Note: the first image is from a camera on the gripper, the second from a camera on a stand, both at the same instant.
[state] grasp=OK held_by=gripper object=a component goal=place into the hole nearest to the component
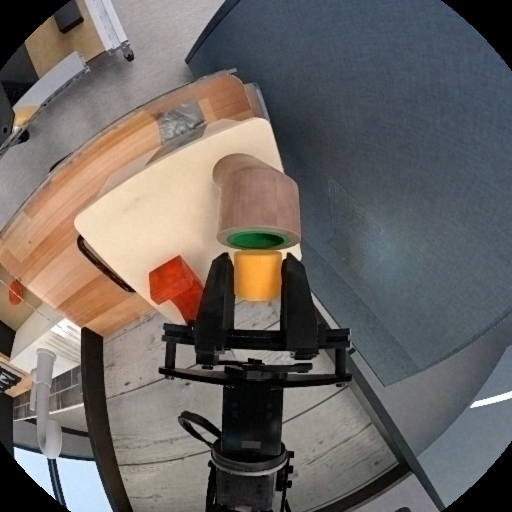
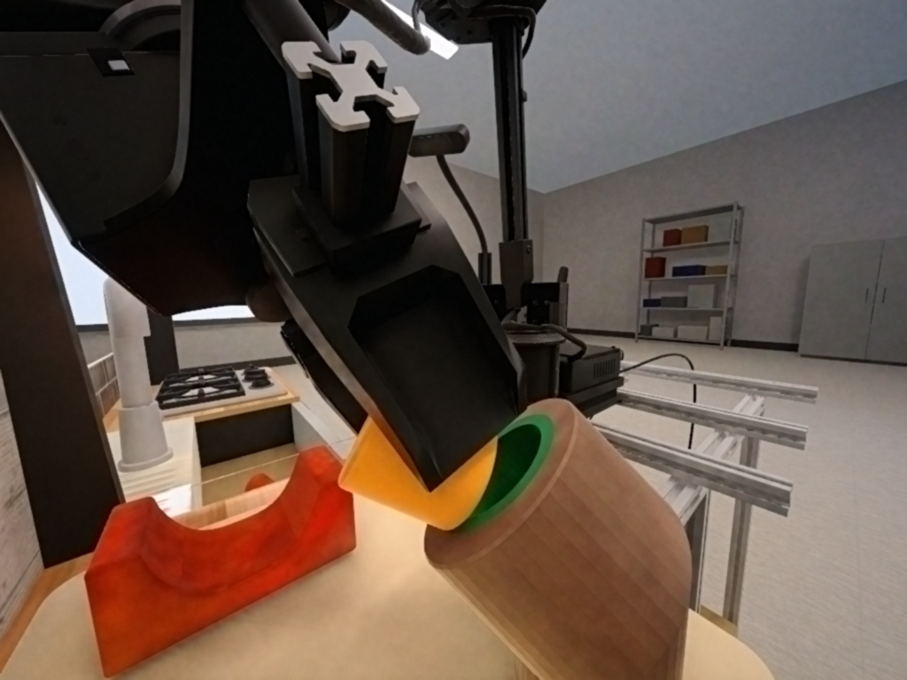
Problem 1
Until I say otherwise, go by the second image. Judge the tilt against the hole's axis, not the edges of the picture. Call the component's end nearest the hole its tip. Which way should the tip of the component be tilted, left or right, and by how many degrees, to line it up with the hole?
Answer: Left, 20 degrees
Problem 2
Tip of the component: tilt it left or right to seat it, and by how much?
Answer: Left by 20°
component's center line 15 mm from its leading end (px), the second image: [408, 442]
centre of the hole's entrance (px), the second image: [494, 467]
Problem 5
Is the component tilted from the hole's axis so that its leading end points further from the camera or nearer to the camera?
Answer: further
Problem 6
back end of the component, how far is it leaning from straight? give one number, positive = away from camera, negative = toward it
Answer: -6°
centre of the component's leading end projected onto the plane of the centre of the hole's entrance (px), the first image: [258, 243]
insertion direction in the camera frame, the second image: [0.69, 0.72, -0.01]
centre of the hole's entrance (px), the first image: [258, 241]
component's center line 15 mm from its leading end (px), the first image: [257, 277]
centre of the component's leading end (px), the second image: [467, 469]
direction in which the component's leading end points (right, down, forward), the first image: [0.00, -0.99, -0.14]
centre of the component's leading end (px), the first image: [257, 251]
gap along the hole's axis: 4.8 mm
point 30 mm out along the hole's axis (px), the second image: [405, 374]
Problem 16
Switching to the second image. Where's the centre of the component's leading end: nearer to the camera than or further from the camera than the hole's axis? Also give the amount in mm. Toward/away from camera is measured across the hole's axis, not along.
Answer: 0.8 mm nearer
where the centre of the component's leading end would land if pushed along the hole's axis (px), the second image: [481, 484]
